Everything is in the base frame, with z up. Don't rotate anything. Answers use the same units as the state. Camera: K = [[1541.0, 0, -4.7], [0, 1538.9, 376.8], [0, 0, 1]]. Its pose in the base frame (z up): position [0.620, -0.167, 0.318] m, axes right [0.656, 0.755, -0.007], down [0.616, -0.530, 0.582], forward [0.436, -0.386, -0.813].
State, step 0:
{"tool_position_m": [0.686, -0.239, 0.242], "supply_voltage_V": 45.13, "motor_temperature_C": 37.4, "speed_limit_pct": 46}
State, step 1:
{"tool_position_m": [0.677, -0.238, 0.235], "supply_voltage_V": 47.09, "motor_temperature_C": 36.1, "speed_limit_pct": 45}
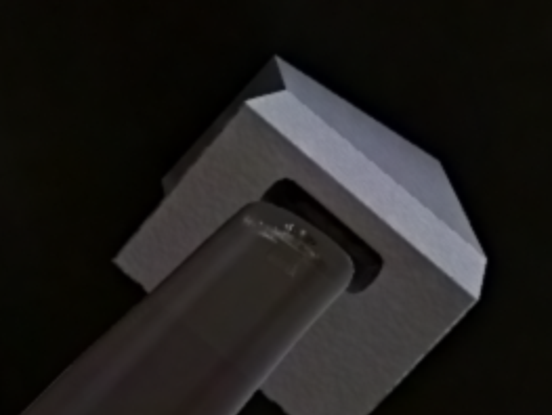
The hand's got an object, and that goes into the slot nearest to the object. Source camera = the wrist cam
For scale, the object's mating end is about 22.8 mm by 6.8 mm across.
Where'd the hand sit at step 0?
[0.686, -0.239, 0.242]

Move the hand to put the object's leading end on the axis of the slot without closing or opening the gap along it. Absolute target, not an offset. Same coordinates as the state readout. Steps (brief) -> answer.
Now at [0.677, -0.238, 0.235]
Move by [0.001, 0.002, 0.001]
x: 0.677 + 0.001 = 0.678
y: -0.238 + 0.002 = -0.236
z: 0.235 + 0.001 = 0.236
=> [0.678, -0.236, 0.236]

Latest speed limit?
45%
